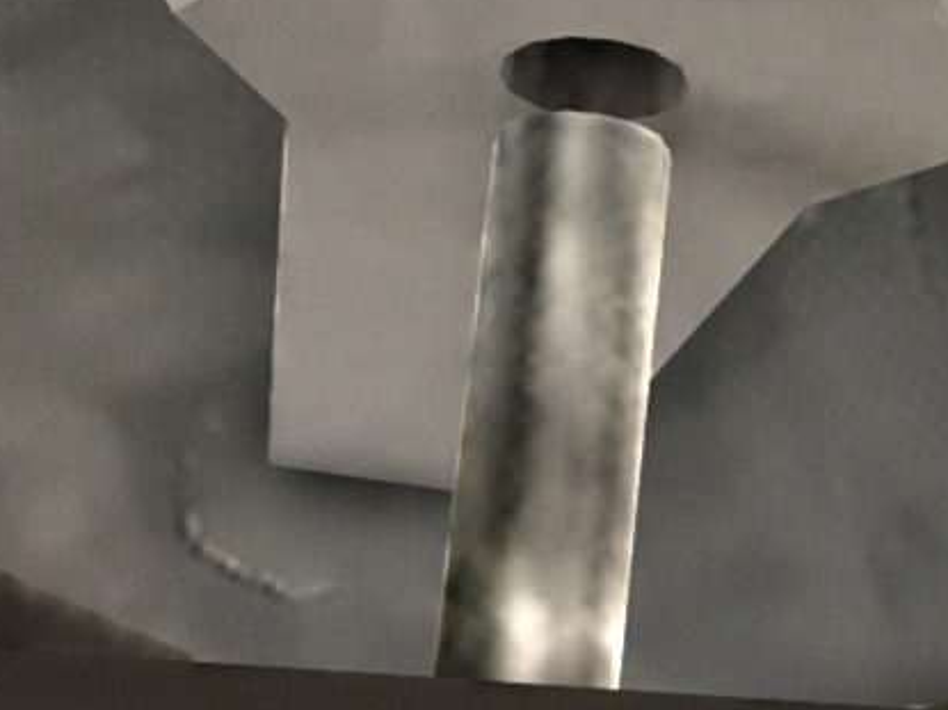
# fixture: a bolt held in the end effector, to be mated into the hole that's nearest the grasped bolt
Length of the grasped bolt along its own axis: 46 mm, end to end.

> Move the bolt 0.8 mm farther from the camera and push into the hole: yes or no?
No. That move goes the wrong way. Tilt the bolt's back end 3 degrees closer to the camera, pivoting on its leading end. Move the bolt 0.8 mm closer to the camera. Then push it straight in.
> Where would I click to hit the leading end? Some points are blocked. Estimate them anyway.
[583, 137]
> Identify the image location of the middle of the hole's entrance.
[594, 79]
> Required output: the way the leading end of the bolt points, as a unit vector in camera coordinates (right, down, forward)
[0.11, -0.96, 0.25]
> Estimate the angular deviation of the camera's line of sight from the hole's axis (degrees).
66 degrees
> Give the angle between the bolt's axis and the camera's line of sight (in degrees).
70 degrees
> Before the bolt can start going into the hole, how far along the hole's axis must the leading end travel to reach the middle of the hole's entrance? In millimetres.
2.5 mm
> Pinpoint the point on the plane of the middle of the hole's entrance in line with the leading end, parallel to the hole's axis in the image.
[589, 86]
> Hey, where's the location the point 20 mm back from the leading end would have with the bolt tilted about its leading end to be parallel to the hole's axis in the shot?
[538, 569]
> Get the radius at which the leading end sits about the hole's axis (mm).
0.8 mm
